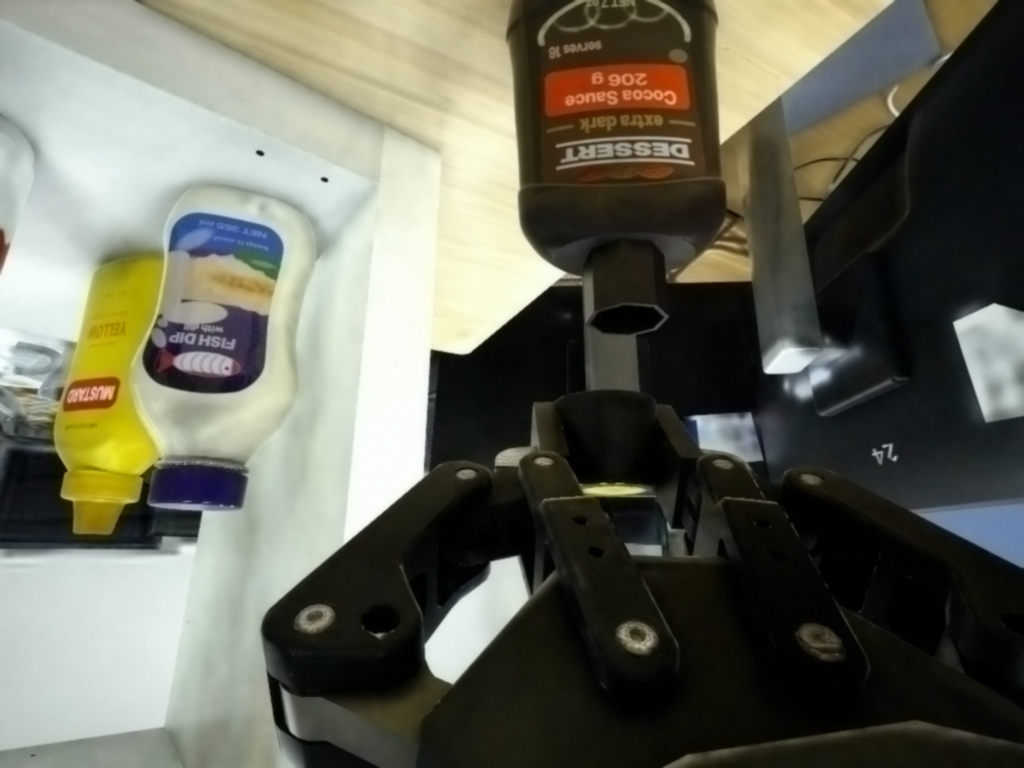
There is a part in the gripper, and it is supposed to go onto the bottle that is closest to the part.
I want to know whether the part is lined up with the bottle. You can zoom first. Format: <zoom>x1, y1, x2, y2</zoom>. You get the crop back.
<zoom>470, 210, 770, 510</zoom>
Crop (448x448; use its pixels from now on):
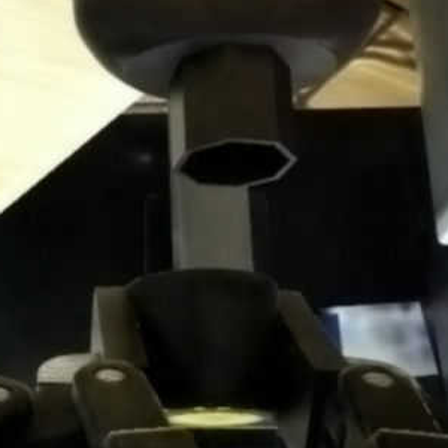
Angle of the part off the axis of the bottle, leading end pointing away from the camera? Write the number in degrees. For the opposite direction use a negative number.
0
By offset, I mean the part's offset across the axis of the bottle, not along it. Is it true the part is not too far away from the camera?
No
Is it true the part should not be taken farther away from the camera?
Yes
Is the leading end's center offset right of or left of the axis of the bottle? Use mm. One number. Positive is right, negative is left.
-9
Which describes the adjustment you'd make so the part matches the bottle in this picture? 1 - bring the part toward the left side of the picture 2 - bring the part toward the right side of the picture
2
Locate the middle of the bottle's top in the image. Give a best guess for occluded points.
[234, 165]
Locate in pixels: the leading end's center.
[199, 290]
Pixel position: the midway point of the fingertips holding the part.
[192, 332]
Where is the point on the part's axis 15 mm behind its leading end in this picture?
[202, 361]
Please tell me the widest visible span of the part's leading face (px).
155
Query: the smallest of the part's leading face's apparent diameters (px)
42
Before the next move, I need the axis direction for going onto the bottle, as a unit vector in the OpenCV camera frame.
[0.01, -0.95, 0.31]
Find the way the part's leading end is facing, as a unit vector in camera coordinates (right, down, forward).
[0.01, -0.95, 0.31]
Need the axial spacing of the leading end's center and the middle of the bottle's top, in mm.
27
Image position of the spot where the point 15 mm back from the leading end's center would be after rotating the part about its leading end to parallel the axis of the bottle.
[202, 361]
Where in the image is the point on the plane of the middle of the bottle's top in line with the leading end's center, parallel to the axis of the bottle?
[194, 170]
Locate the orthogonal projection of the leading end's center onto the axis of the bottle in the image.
[241, 286]
